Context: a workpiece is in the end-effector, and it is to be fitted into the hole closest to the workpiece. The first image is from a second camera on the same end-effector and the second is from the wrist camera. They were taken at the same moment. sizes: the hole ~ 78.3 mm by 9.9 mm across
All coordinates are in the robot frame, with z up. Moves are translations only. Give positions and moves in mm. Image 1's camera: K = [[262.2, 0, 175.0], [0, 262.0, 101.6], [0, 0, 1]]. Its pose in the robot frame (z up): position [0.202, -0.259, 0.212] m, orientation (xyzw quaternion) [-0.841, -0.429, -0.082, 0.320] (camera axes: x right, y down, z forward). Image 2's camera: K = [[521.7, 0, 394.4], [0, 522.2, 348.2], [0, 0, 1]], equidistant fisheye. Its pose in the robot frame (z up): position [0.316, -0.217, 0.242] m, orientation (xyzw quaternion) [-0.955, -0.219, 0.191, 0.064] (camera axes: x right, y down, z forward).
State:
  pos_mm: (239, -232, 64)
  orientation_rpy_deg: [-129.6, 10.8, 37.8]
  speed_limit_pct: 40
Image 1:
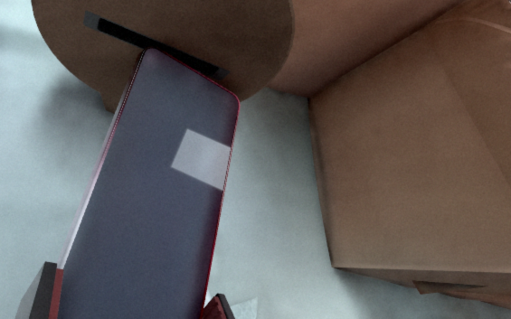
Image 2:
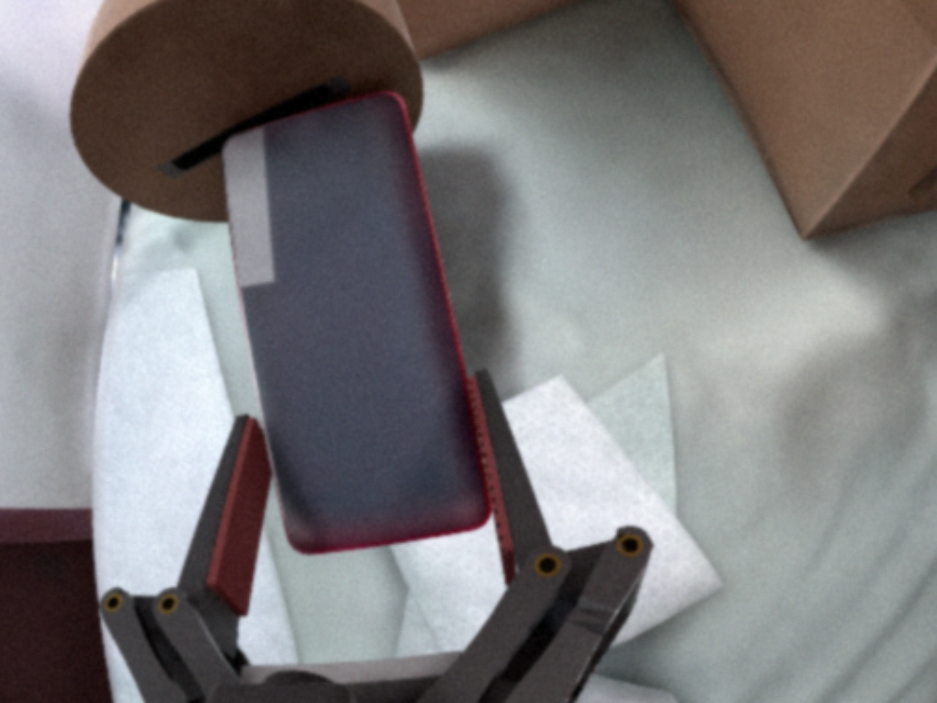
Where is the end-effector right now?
(239, -232, 64)
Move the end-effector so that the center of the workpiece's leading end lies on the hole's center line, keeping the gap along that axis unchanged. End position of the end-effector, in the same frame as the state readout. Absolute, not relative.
(218, -249, 69)
